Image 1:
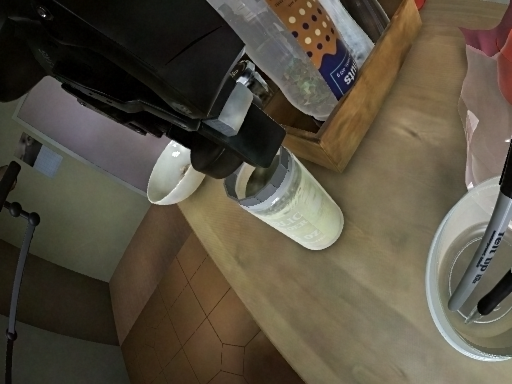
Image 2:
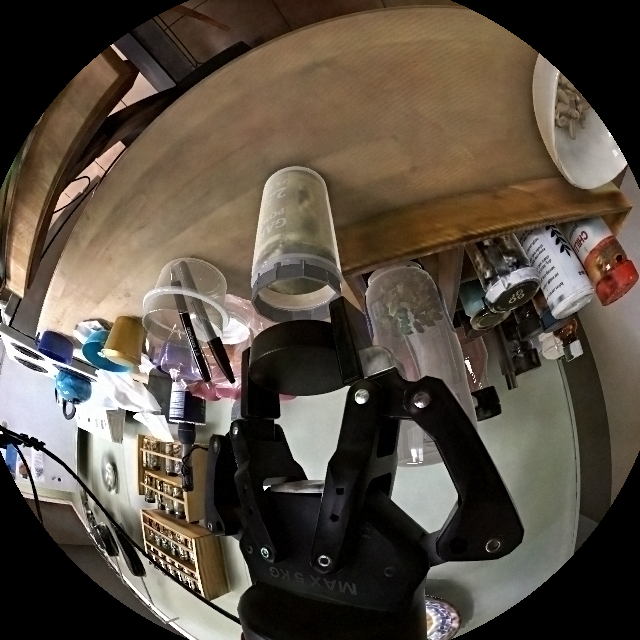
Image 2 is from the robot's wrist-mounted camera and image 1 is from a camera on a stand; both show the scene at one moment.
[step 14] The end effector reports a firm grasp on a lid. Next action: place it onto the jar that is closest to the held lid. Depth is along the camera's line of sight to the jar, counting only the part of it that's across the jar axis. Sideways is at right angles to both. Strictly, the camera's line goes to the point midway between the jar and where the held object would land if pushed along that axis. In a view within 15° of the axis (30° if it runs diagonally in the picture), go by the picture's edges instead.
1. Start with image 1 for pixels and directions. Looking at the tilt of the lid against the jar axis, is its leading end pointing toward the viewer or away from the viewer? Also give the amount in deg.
3° toward
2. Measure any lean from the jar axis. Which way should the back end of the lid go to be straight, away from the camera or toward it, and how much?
Toward the camera, 3 degrees.
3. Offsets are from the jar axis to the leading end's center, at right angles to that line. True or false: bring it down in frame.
True
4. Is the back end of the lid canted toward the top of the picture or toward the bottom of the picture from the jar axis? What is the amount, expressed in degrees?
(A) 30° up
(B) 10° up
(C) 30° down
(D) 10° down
D
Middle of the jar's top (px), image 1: (250,166)
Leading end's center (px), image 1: (232,135)
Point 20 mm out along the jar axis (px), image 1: (227,149)
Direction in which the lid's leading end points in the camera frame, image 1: [0.75, 0.30, 0.59]
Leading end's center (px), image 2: (303,352)
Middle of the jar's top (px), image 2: (297,304)
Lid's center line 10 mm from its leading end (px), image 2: (304,370)
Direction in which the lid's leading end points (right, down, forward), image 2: [-0.06, -0.78, 0.63]
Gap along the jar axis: 23 mm
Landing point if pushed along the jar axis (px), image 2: (301,311)
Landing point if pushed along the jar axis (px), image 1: (258,157)
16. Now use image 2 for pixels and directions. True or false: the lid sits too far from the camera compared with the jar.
True
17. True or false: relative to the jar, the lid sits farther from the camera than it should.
True
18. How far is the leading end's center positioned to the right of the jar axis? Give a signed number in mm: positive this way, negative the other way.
2
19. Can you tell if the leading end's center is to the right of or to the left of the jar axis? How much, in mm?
2 mm right
